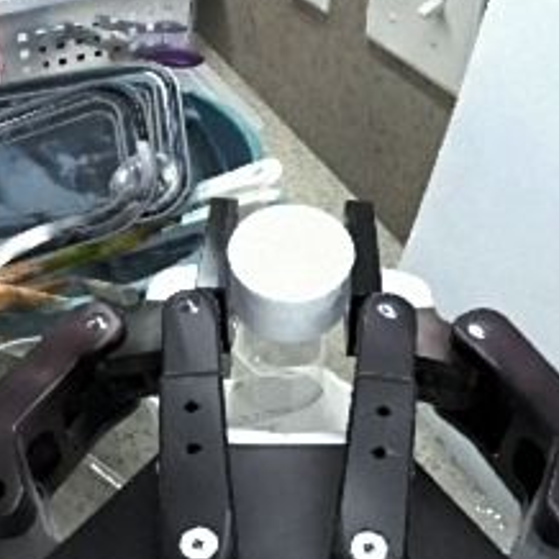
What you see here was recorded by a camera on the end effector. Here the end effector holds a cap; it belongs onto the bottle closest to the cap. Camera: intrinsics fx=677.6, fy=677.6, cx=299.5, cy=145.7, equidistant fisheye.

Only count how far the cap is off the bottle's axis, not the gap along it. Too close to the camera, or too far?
Too far.

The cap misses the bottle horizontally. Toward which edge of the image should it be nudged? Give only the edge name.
left

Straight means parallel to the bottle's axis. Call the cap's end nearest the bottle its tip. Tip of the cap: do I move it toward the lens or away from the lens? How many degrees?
Toward the lens, 10.1°

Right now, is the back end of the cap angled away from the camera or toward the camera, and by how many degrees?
Toward the camera, 10.1 degrees
